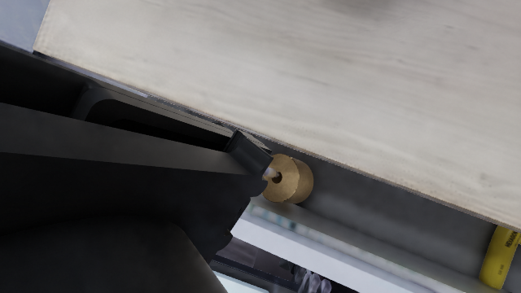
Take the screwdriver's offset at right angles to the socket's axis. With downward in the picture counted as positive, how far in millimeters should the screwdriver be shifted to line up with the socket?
+3.2 mm
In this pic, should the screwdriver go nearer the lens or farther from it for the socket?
Farther
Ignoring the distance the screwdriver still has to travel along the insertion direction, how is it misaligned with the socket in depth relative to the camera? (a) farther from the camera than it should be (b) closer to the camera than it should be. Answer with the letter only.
b
